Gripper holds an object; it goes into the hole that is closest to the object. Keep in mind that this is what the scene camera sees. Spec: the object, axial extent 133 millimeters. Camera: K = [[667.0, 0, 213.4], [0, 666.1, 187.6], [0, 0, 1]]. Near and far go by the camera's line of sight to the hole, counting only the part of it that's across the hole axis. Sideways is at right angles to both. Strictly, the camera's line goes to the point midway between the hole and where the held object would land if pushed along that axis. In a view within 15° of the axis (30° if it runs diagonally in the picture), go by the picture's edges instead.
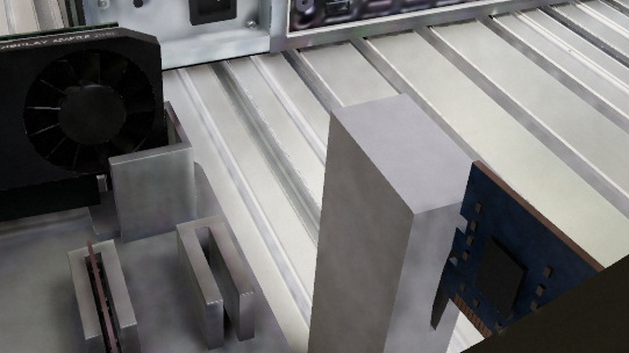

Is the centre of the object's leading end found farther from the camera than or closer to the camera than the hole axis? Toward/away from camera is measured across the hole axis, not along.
closer
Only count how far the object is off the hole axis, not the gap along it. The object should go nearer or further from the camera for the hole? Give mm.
Further, 21 mm.
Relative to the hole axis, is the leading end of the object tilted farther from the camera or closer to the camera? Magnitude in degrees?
farther, 0.6°
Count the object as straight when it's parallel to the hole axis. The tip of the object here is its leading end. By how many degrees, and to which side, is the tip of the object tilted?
3.4° to the left
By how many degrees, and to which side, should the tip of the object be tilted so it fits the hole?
3.4° to the right
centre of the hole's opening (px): (445, 285)
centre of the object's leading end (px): (458, 229)
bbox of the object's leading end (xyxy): [441, 159, 478, 288]
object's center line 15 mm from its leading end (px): (517, 288)
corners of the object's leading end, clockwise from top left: (472, 162), (478, 159), (447, 286), (441, 288)
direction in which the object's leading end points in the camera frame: [-0.35, -0.58, 0.74]
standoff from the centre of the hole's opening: 4 mm
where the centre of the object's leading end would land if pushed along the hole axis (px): (445, 214)
